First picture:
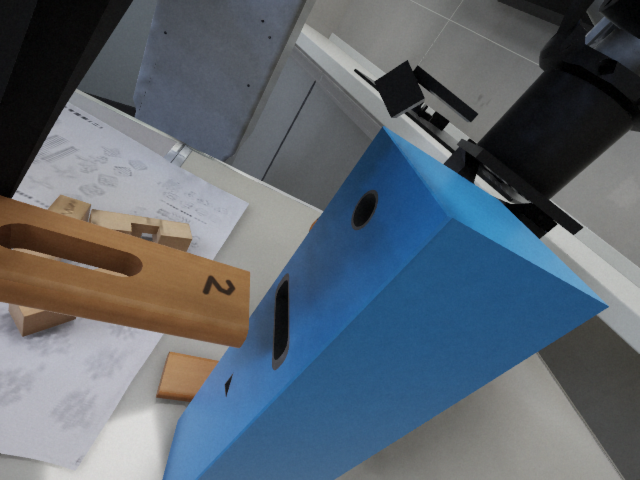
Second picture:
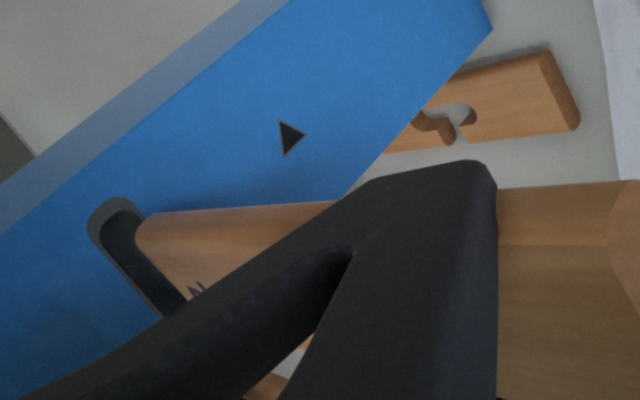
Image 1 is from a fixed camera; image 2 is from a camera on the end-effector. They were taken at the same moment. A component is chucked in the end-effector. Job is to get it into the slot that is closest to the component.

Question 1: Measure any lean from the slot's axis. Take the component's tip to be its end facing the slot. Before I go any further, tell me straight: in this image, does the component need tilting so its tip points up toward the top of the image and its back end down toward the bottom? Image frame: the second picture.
Yes

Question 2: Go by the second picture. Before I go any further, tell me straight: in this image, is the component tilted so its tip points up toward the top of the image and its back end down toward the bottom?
No

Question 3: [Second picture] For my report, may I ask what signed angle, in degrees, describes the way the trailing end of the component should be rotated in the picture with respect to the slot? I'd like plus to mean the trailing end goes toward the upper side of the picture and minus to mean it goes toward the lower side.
-2°

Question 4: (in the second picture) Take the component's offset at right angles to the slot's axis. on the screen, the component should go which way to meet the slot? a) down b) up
a

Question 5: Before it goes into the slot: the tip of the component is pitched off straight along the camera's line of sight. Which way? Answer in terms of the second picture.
Away from the lens

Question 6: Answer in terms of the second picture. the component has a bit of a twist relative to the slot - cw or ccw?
ccw

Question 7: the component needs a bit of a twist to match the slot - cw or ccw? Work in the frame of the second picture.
cw

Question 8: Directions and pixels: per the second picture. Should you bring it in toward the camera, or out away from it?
In toward the camera
